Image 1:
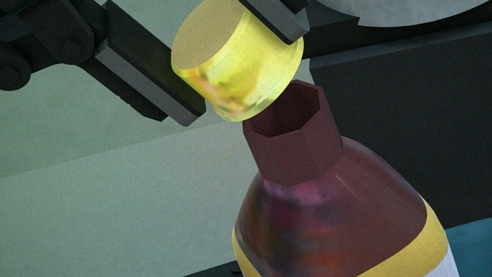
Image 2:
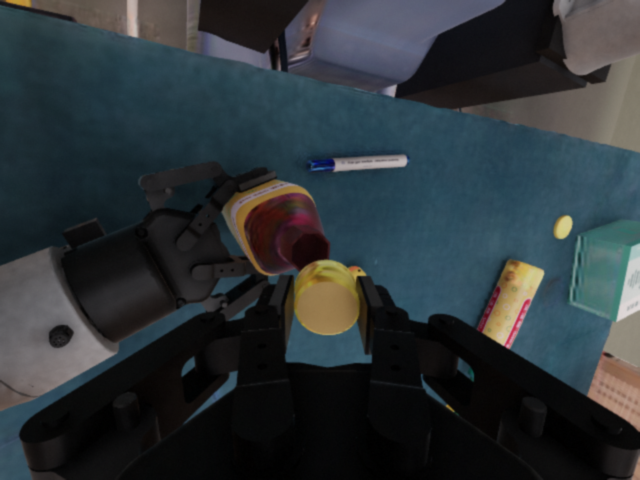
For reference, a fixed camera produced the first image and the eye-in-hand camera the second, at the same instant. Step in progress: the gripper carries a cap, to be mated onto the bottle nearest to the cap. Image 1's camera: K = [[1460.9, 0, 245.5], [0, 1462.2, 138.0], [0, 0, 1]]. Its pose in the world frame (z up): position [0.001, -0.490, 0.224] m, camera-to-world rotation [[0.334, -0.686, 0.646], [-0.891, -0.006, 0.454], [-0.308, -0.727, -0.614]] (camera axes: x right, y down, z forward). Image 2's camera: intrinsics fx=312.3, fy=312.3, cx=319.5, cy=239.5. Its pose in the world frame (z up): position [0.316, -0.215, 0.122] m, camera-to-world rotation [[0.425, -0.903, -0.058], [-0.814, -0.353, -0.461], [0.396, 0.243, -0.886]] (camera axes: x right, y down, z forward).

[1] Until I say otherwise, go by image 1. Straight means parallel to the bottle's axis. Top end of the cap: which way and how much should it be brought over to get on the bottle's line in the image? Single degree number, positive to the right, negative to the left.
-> 23.4°

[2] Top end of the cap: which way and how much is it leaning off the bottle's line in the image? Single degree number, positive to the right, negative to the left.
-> -23.4°

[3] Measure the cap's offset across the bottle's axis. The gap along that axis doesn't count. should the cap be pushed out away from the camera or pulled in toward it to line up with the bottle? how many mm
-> pushed out away from the camera, 12.7 mm

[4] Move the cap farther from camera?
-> Yes

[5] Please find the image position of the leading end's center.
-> (260, 73)

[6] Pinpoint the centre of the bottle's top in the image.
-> (282, 109)

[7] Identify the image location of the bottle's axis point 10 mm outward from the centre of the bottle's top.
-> (272, 84)

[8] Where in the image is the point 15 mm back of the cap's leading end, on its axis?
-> (225, 43)

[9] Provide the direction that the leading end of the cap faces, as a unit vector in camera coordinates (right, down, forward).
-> [0.65, 0.53, 0.54]

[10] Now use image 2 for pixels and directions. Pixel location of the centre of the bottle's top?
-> (310, 252)

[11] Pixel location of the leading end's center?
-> (325, 287)

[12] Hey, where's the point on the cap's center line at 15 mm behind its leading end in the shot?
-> (325, 300)

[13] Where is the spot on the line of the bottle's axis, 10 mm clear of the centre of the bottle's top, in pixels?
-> (316, 257)

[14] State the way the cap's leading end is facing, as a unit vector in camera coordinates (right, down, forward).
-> [0.00, -0.28, 0.96]

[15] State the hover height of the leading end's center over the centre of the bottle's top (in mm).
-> 24.5

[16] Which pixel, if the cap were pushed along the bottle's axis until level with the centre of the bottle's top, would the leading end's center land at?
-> (308, 272)

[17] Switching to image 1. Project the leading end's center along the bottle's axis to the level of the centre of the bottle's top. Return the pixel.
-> (285, 136)
